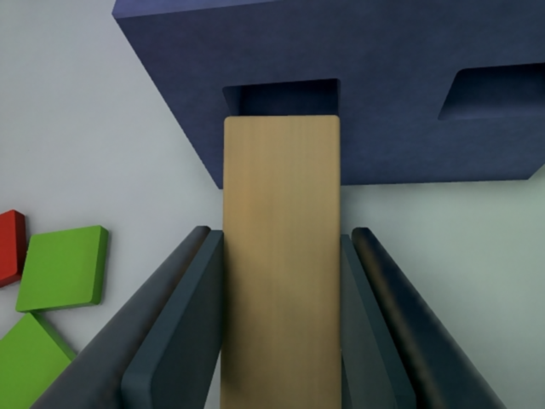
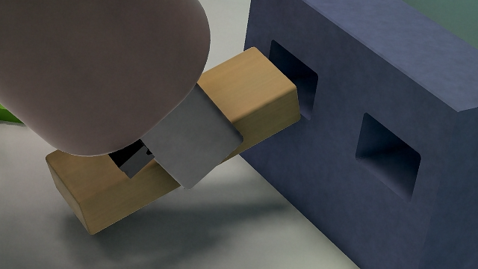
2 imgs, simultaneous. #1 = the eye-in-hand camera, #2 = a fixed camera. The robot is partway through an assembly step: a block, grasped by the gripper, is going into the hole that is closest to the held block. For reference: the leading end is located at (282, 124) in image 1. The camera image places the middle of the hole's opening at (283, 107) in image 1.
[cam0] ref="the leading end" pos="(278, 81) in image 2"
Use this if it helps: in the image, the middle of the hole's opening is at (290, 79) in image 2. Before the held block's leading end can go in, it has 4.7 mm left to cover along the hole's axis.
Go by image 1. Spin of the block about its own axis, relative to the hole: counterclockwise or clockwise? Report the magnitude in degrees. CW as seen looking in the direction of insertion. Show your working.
Across its leading end, its midline runs from (229, 125) to (336, 124)
Matched to the hole, that would run from (230, 126) to (336, 122)
So it's rolled about 5° clockwise
Answer: clockwise, 5 degrees
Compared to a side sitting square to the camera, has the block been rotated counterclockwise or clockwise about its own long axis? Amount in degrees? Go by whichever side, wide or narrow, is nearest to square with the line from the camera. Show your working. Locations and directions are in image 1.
Across its leading end, its midline runs from (229, 125) to (336, 124)
Square to the camera, that would run from (229, 124) to (336, 124)
So it's rolled about 2° counterclockwise
Answer: counterclockwise, 2 degrees
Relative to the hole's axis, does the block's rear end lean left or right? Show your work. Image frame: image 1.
Leading end at (282, 124)
50 mm back along its center line: (281, 346)
If it were straight, that would be at (274, 361)
The difference has a component of 7.4 px right
At about 5.07 px/mm, that's 7.4 / 5.07 = 1.5 mm
Its rear end leans asin(1.5 / 50) = 2° that way, so its leading end points left
Answer: right
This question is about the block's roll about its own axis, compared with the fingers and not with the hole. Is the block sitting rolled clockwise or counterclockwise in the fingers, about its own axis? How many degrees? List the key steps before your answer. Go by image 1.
Across its leading end, its midline runs from (229, 125) to (336, 124)
Square in the fingers, that would run from (229, 124) to (336, 124)
So it's rolled about 0°
Answer: 0 degrees
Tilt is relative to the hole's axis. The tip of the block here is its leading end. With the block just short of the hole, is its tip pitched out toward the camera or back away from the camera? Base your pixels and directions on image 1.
Out toward the camera
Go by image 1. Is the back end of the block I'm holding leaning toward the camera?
No.
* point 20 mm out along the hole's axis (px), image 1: (281, 182)
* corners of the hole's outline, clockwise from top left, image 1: (220, 86), (341, 77), (339, 126), (237, 131)
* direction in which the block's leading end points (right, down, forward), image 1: [0.01, -1.00, 0.06]
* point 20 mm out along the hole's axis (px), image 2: (237, 89)
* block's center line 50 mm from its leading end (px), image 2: (140, 156)
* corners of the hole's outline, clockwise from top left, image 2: (271, 38), (318, 75), (310, 121), (264, 83)
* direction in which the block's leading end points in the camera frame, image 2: [0.84, -0.46, 0.28]
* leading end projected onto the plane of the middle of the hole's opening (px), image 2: (290, 79)
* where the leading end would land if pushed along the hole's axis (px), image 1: (283, 108)
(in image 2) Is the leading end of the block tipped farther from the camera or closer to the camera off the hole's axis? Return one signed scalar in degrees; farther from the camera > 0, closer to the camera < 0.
-13
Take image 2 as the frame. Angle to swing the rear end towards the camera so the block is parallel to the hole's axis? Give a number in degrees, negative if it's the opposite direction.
13
